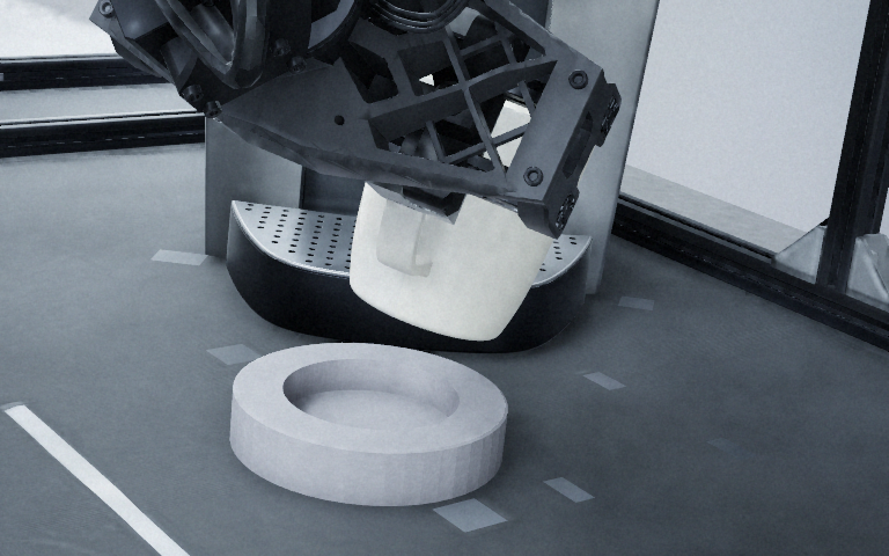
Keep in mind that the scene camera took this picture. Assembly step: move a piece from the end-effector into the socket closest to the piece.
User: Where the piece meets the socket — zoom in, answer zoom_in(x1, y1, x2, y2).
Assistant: zoom_in(250, 106, 700, 556)
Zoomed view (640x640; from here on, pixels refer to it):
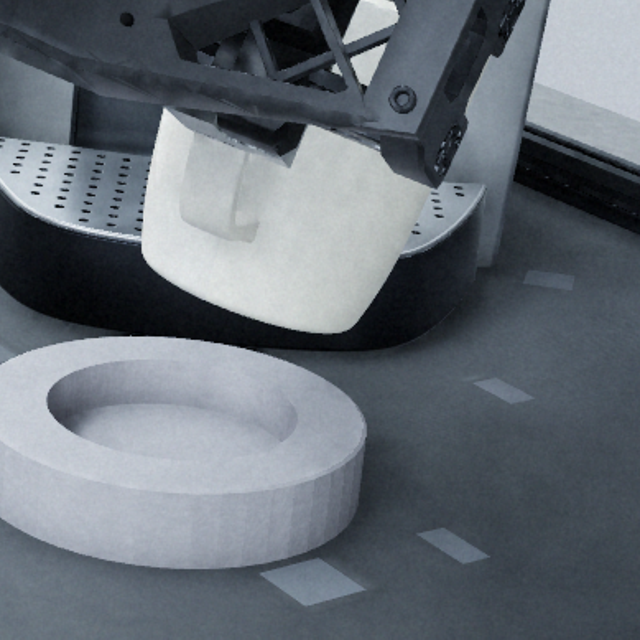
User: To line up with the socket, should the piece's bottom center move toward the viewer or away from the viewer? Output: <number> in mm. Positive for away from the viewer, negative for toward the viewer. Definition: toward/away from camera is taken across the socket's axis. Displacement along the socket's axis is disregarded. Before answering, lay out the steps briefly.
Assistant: Bottom at (246, 292), socket at (172, 407)
Gap along the axis ≈ 39.4 mm
Pushed straight in, it lands at (232, 427)
Its miss has a component of 14.5 px toward the viewer
Scale that way ≈ 1.43 px/mm
Offset = 14.5 / 1.43 = 10.1 mm
Answer: 10.1
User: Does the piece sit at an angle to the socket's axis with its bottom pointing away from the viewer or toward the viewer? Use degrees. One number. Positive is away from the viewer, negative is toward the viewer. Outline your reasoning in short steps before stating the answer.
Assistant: If it were straight, the piece would be seen about 70° from end-on
It's seen about 78° from end-on
Its back end leans 78 - 70 = 8° away from the viewer, so its bottom points toward the viewer
Answer: -8
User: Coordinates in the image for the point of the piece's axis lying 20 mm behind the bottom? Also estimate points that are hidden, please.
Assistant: (270, 223)
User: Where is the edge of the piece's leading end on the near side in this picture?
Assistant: (248, 319)
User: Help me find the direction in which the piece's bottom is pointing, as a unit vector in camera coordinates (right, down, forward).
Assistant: [-0.33, 0.92, 0.19]
